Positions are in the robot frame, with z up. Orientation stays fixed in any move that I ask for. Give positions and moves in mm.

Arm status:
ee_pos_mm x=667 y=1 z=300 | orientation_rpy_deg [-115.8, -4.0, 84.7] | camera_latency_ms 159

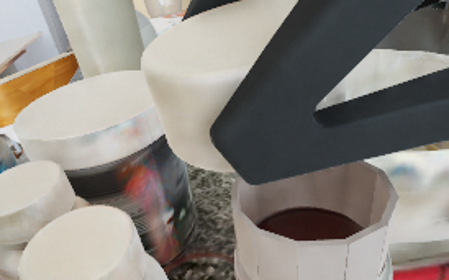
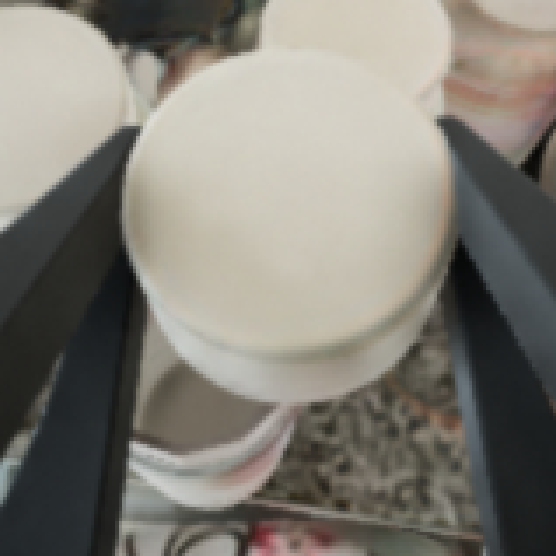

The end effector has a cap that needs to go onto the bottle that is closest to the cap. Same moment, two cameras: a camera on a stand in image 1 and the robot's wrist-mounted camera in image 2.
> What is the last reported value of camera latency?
159 ms
